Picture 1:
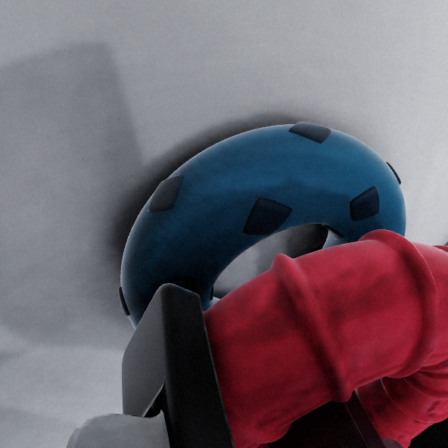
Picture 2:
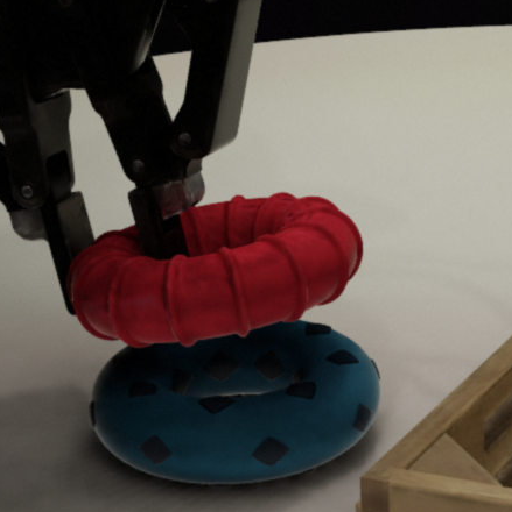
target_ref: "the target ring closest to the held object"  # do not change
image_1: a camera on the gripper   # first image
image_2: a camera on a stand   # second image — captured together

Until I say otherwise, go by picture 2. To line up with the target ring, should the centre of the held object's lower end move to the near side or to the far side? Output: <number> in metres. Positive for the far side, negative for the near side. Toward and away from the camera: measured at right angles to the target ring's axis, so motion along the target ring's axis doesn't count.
0.0026
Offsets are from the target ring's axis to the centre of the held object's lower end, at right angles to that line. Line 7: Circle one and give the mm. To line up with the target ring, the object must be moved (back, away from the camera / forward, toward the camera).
Back, away from the camera, 2.6 mm
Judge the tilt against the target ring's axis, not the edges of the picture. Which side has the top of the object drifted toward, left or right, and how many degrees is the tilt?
Left, 7.0°
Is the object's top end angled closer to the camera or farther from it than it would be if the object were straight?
It's angled farther from the camera.
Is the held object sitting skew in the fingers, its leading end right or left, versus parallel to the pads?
Left
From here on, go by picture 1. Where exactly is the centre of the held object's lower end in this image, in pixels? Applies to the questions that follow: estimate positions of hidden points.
(311, 358)
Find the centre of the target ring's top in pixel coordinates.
(294, 303)
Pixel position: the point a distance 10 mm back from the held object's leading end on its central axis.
(326, 386)
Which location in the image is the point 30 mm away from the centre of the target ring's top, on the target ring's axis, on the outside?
(343, 387)
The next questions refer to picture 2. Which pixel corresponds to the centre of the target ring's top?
(233, 355)
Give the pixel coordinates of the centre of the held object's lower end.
(223, 308)
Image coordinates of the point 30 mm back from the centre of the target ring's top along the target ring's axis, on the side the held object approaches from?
(227, 271)
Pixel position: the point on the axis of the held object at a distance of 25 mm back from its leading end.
(208, 236)
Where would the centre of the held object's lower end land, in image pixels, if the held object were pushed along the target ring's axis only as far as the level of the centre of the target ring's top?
(226, 358)
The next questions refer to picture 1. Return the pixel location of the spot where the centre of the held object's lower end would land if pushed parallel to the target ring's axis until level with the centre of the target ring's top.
(284, 309)
